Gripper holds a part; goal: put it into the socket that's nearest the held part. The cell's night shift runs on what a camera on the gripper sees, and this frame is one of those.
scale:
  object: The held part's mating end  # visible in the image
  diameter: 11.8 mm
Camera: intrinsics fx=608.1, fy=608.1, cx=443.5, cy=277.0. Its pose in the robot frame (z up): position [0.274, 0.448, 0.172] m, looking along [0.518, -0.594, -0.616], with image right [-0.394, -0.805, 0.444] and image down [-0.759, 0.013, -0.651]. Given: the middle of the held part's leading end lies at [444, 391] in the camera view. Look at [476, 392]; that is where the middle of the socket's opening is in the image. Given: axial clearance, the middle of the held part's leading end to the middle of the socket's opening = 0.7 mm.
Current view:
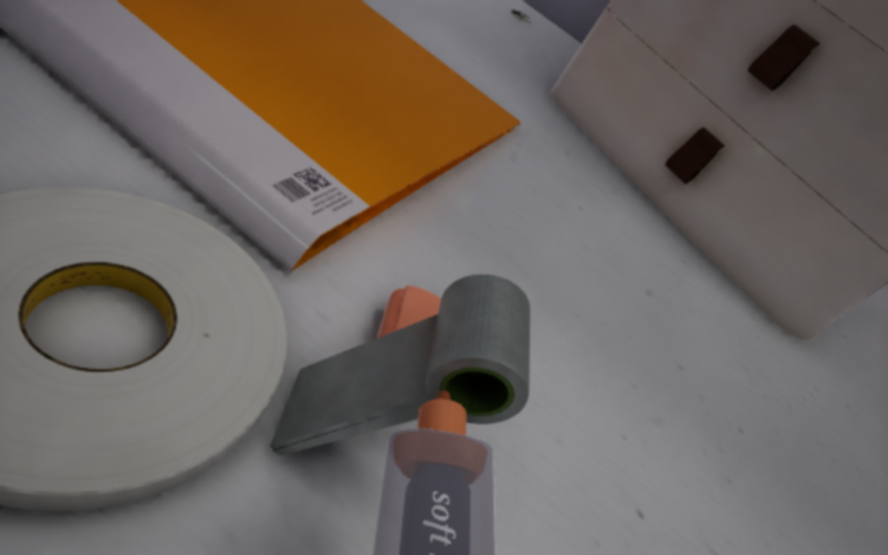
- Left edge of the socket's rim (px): [445, 388]
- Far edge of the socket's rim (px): [473, 412]
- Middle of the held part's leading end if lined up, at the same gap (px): [476, 394]
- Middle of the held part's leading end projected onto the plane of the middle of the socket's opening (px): [444, 389]
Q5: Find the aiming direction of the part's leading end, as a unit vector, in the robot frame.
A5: [0.87, -0.49, -0.02]
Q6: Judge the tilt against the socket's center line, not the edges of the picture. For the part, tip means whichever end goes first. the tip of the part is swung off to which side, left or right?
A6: left
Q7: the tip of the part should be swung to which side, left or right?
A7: right
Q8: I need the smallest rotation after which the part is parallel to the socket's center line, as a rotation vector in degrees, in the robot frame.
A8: [-1, -1, -4]
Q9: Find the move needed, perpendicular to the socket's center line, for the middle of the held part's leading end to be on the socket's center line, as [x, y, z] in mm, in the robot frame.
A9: [-4.1, -6.2, 3.8]
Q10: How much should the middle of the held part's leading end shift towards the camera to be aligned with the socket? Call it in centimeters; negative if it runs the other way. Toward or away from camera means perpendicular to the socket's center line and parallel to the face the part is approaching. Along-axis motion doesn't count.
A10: 0.06
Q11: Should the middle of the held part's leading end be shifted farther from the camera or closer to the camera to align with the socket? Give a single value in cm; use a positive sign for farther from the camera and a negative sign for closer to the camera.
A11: -0.06
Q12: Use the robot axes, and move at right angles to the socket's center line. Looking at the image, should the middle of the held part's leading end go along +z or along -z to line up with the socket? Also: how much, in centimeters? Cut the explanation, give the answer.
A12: 0.38 cm +z
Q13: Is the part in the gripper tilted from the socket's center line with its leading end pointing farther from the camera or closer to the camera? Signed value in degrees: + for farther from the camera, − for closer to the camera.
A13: -1
